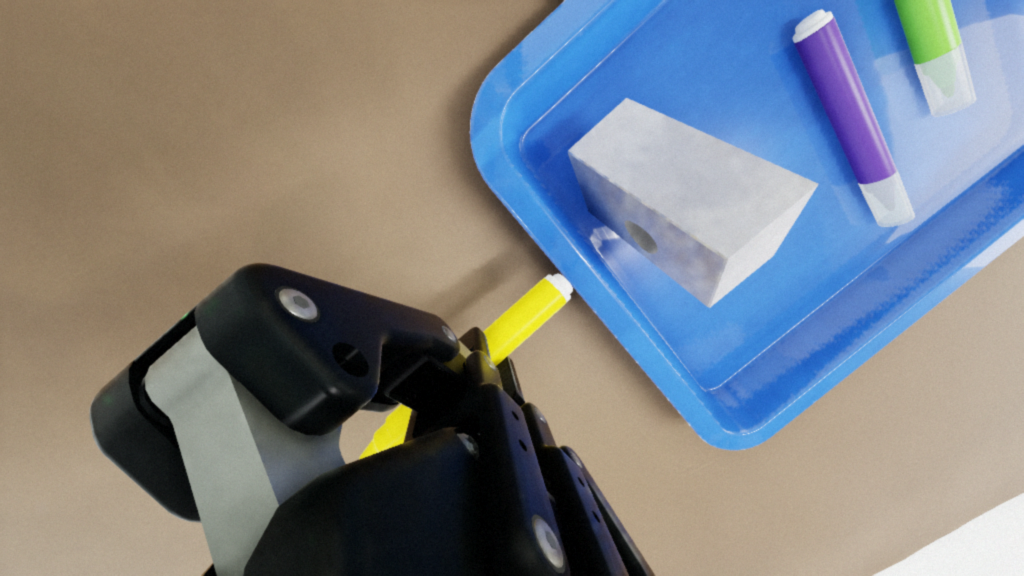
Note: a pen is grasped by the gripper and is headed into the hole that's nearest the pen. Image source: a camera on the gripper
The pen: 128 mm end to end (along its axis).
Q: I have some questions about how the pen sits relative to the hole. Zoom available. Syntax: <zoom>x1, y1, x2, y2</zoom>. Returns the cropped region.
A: <zoom>440, 120, 720, 400</zoom>
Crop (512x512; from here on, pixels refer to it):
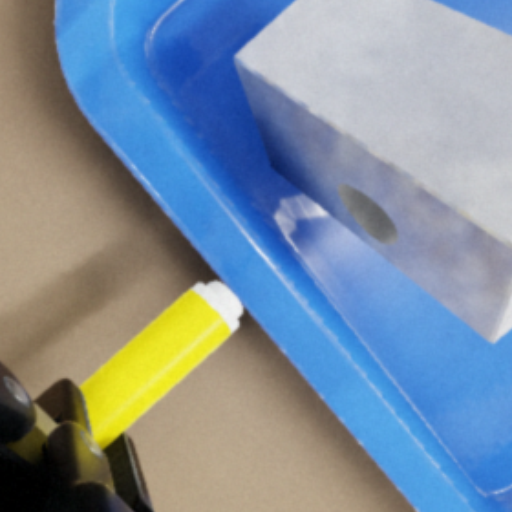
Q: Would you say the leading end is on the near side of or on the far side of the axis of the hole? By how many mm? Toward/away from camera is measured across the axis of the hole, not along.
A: Near side, 1 mm
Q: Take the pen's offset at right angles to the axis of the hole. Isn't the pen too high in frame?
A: Yes
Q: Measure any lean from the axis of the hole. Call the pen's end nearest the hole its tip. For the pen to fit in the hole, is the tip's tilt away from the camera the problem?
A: Yes
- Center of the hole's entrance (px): (367, 215)
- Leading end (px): (231, 295)
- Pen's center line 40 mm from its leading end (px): (110, 402)
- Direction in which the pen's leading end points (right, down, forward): [0.75, -0.66, 0.05]
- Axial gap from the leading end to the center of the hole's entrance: 38 mm
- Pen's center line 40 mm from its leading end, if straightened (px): (111, 398)
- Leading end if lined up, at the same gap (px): (249, 316)
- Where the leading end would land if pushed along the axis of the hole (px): (348, 193)
